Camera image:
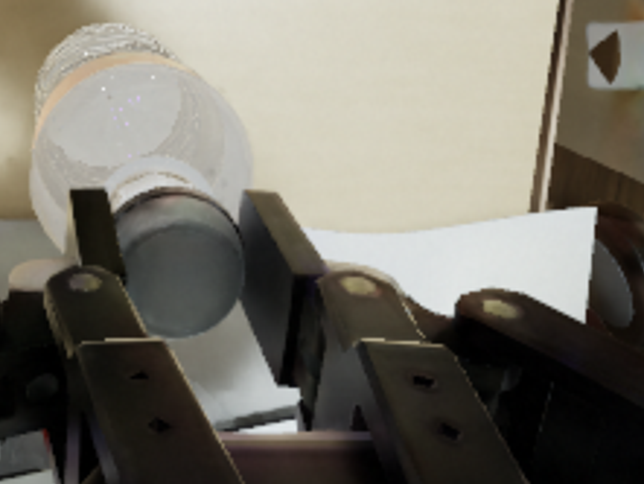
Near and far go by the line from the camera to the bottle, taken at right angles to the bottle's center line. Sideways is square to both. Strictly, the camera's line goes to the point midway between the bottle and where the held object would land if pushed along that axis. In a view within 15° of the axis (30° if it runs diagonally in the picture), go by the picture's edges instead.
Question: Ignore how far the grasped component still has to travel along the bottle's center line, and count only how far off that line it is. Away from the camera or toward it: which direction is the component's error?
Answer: Toward the camera.
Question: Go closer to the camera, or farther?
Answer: Farther.
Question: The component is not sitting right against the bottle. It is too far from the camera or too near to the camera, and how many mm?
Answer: Too near to the camera, by 5.0 mm.
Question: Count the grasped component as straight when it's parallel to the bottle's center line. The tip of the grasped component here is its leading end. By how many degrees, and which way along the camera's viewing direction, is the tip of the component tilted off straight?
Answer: 6° toward the camera
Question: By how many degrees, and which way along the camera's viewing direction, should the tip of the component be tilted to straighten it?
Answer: 6° away from the camera
